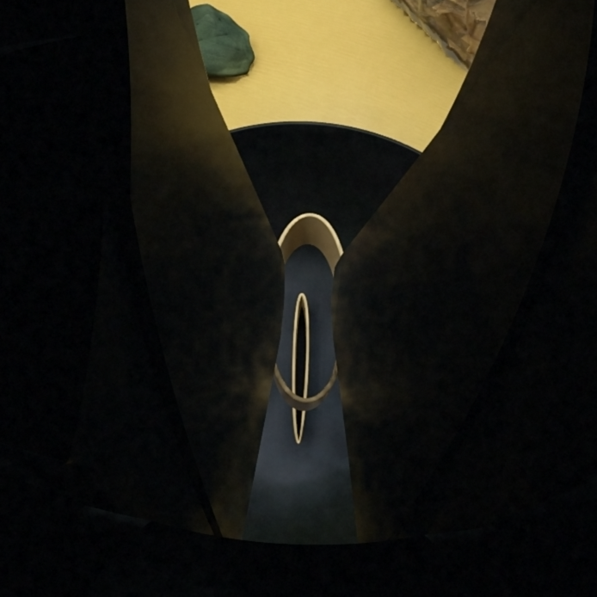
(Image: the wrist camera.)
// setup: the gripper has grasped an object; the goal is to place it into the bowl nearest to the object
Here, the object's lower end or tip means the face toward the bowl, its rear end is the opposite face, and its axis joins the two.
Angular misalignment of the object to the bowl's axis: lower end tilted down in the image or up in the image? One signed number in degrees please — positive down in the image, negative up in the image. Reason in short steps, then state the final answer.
Lower end at (305, 320)
10 mm back along its center line: (307, 306)
If it were straight, that would be at (306, 310)
The difference has a component of 3.8 px up in the image
At about 3.66 px/mm, that's 3.8 / 3.66 = 1.0 mm
Its rear end leans asin(1.0 / 10) = 6° that way, so its lower end points down in the image
Answer: 6
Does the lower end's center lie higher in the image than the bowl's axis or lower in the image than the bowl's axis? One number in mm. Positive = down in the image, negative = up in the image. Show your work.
Lower end at (305, 320), bowl at (303, 346)
Gap along the axis ≈ 3.1 mm
Pushed straight in, it lands at (305, 322)
Its miss has a component of 23.2 px up in the image
Scale that way ≈ 3.35 px/mm
Offset = 23.2 / 3.35 = 6.9 mm
Answer: -6.9
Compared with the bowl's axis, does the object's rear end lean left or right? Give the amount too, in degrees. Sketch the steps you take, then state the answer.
Lower end at (305, 320)
10 mm back along its center line: (307, 306)
If it were straight, that would be at (306, 310)
The difference has a component of 0.5 px right
At about 3.81 px/mm, that's 0.5 / 3.81 = 0.1 mm
Its rear end leans asin(0.1 / 10) = 1° that way, so its lower end points left
Answer: right, 1°
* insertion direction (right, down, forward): [0.01, 0.38, 0.93]
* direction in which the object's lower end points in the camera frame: [0.00, 0.47, 0.88]
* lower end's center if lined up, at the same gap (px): (303, 344)
